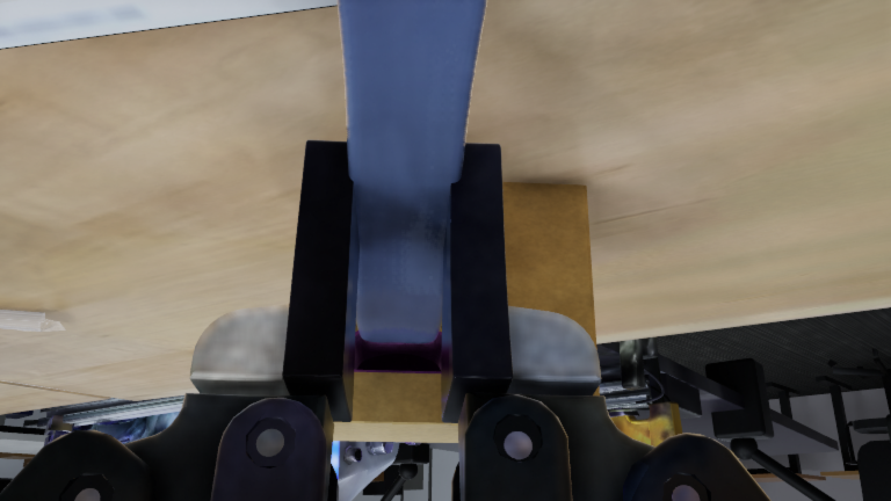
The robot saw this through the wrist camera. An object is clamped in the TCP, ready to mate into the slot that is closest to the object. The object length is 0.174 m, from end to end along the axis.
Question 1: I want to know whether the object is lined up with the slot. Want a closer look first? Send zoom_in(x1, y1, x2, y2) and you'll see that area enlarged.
zoom_in(290, 200, 510, 420)
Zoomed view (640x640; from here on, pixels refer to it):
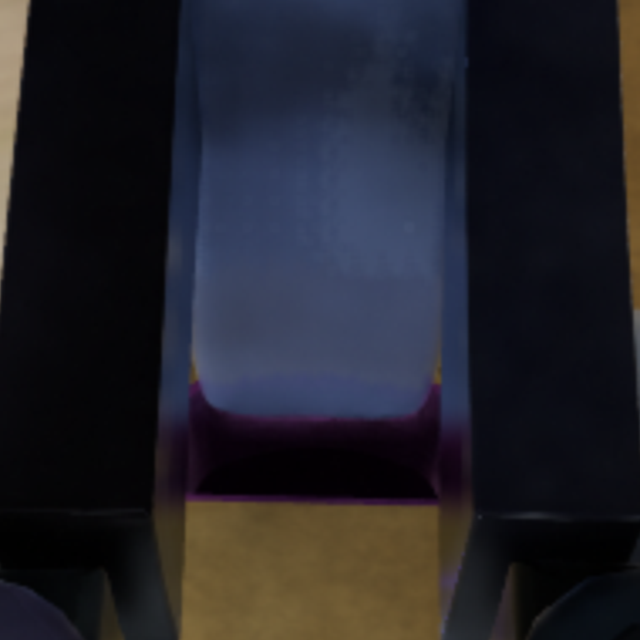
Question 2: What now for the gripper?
Swing the object's rear end 7° toward the bottom of the picture, pivoting on its leading end. Then slide it straight in.
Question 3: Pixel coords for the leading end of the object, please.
(315, 404)
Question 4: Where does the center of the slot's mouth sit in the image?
(319, 430)
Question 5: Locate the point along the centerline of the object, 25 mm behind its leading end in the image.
(319, 276)
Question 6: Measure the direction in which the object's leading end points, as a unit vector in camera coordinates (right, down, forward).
[-0.07, 0.46, 0.88]
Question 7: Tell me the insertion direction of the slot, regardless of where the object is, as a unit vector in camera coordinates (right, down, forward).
[-0.07, 0.35, 0.94]
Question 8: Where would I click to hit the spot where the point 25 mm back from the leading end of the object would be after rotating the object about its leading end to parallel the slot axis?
(317, 319)
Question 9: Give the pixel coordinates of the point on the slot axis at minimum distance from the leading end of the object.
(319, 423)
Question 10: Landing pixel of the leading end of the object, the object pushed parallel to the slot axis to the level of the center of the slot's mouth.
(314, 411)
